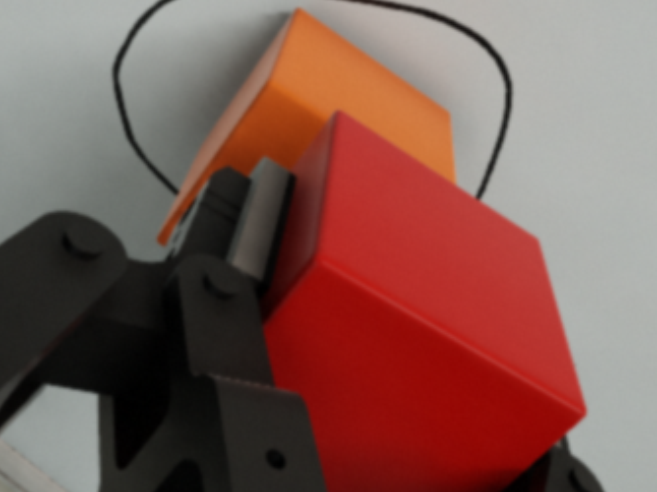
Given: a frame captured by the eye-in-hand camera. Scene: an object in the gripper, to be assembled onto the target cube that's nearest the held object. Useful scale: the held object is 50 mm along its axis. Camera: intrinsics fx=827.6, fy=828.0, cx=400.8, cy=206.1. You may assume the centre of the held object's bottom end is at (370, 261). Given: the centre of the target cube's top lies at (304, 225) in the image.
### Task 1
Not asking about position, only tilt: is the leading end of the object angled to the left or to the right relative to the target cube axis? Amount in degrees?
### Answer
1° left

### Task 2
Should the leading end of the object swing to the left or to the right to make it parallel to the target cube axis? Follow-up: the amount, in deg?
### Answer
1° right

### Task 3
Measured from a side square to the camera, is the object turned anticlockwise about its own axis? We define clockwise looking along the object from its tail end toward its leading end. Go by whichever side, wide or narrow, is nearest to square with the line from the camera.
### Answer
No

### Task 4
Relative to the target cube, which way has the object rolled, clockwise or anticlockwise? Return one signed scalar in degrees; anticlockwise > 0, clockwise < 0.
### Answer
0

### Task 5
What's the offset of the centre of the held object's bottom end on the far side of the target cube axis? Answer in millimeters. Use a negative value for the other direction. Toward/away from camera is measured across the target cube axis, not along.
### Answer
-4

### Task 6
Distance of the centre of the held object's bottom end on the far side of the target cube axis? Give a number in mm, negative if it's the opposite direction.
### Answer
-4

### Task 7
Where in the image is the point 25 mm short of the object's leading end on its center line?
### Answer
(367, 338)

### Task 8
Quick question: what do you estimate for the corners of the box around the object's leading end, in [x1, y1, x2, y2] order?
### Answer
[204, 105, 541, 388]

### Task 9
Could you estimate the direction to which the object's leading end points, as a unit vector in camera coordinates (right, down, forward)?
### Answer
[-0.01, -0.50, 0.86]

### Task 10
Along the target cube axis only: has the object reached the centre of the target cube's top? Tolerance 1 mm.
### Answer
No

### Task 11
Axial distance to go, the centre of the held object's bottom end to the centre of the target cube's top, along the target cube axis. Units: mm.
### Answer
16 mm

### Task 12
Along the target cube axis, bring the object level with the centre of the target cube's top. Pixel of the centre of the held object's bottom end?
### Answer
(374, 220)

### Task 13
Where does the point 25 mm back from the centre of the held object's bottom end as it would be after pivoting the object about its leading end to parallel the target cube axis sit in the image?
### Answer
(363, 341)

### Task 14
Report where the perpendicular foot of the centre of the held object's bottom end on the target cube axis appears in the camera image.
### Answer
(295, 266)
